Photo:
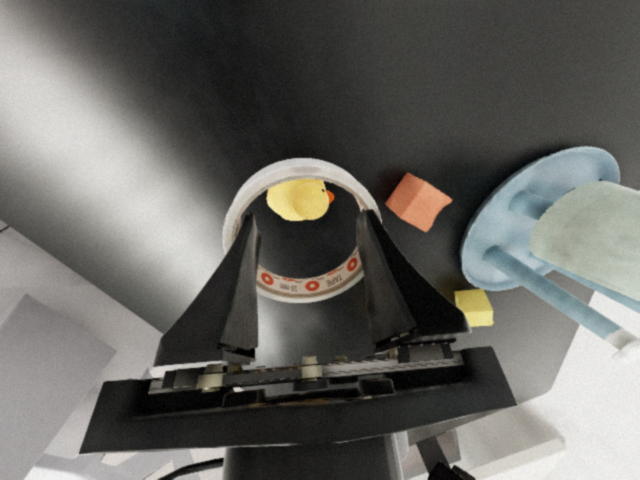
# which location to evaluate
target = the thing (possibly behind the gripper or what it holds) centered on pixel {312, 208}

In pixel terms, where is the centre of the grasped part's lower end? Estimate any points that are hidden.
(304,231)
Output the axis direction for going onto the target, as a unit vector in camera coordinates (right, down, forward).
[-0.17, -0.50, 0.85]
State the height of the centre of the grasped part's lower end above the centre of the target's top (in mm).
25.3 mm
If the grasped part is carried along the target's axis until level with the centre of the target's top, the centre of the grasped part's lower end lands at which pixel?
(300,215)
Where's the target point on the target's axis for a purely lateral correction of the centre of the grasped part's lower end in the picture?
(318,223)
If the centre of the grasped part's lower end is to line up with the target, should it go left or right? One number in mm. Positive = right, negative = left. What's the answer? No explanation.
10.1
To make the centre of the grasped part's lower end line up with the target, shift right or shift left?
Right
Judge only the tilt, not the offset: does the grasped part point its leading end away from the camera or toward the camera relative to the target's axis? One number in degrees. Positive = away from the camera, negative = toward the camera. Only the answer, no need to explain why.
0
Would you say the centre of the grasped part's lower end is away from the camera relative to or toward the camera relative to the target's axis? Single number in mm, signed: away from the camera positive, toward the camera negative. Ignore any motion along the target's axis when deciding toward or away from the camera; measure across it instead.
3.0
